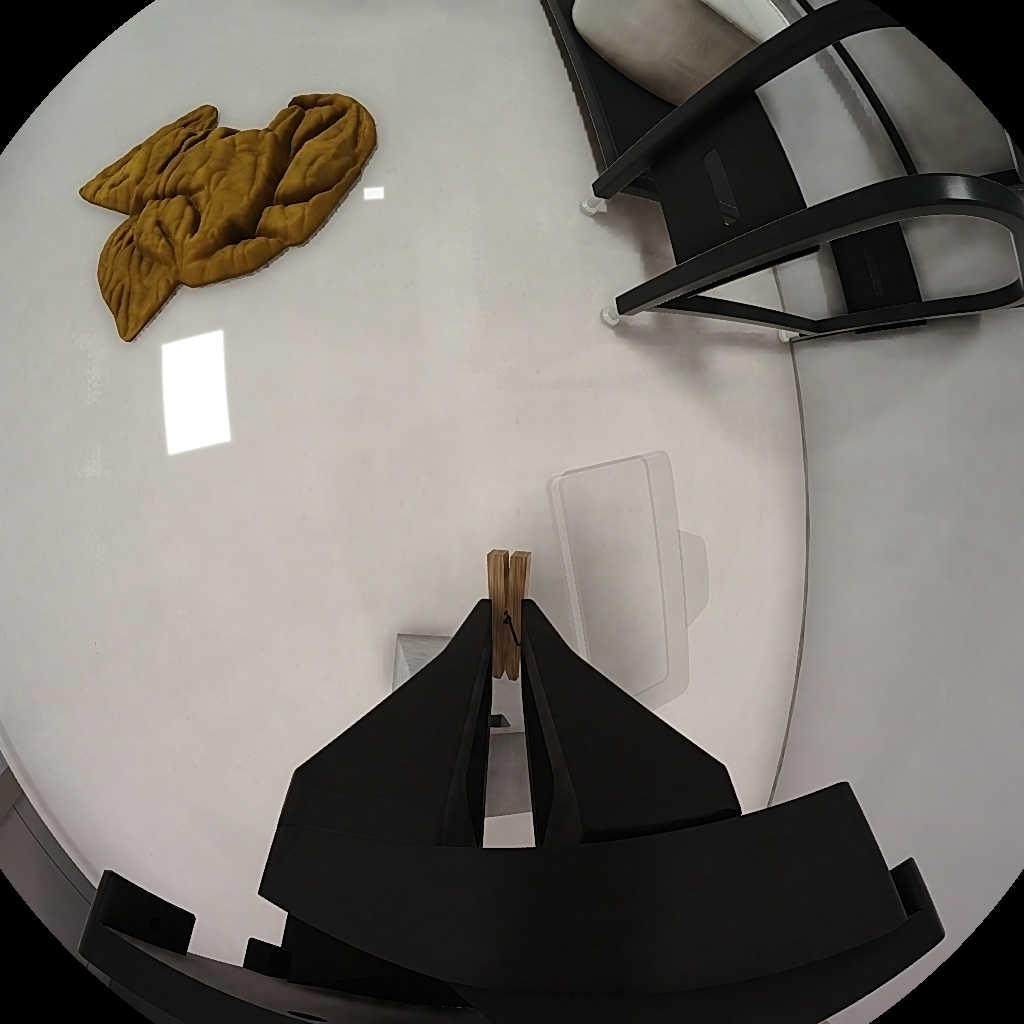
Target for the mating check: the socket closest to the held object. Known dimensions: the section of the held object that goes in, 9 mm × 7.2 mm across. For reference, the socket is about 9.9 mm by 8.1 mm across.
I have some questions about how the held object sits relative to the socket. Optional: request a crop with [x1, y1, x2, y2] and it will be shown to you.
[370, 570, 590, 790]
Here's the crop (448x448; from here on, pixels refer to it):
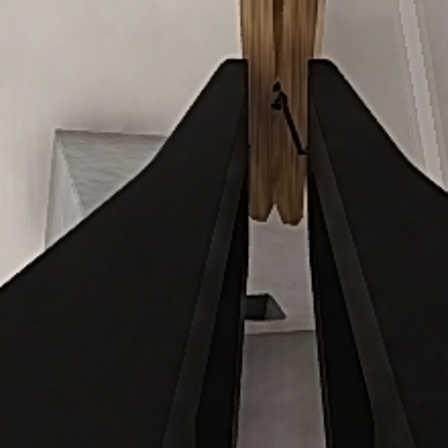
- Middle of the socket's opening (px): (248, 307)
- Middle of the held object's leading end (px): (279, 213)
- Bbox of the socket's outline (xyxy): [210, 294, 286, 320]
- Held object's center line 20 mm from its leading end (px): (282, 84)
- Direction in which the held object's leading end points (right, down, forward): [-0.02, 0.99, 0.14]
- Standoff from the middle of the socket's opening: 1.74 cm
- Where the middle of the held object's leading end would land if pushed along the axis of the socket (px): (261, 315)
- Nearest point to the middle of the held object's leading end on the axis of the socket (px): (265, 206)
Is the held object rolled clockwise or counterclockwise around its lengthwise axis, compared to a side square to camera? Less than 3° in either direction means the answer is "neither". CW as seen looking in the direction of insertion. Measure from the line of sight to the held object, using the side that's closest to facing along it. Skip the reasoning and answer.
Clockwise
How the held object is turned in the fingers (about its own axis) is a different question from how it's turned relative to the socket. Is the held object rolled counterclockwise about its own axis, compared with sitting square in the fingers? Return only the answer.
No
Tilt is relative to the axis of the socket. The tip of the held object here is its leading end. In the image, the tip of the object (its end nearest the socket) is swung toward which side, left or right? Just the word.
right
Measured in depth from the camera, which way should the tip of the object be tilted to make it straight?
Toward the camera
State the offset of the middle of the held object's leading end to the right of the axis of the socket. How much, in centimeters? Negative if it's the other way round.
0.21
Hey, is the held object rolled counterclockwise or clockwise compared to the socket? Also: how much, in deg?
Clockwise, 32.8°
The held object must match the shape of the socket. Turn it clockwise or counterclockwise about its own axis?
Counterclockwise
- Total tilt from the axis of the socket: 9.7°
